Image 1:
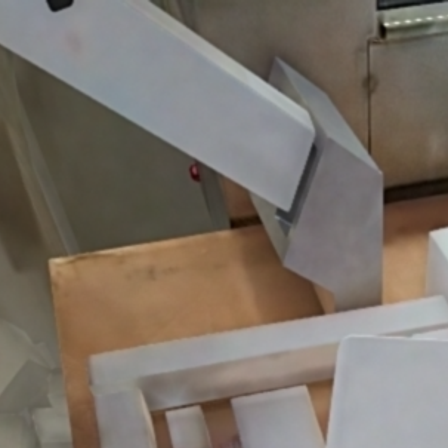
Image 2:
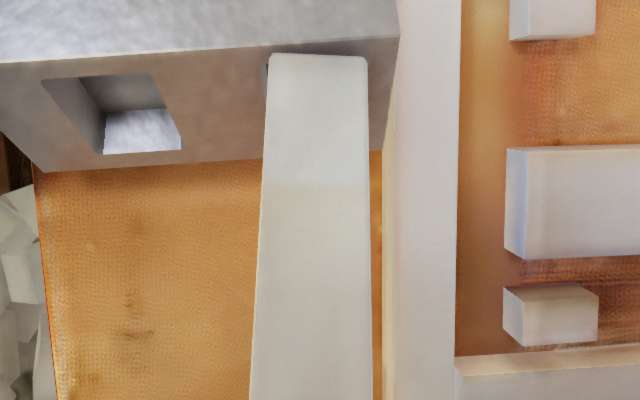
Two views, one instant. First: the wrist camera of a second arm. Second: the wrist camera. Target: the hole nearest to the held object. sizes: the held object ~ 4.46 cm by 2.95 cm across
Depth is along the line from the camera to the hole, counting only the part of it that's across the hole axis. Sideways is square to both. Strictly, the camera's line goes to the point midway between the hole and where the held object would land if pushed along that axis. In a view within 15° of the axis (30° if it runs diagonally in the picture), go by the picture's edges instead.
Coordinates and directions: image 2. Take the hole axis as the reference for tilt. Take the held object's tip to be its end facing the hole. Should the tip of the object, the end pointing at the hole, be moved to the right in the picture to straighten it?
No

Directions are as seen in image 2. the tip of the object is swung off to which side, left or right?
right

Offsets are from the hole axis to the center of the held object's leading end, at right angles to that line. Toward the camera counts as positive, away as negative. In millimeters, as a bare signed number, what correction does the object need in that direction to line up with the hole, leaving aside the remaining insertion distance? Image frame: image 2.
-10.4

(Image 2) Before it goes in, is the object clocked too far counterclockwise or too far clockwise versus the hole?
clockwise

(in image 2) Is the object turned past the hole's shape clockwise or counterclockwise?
clockwise
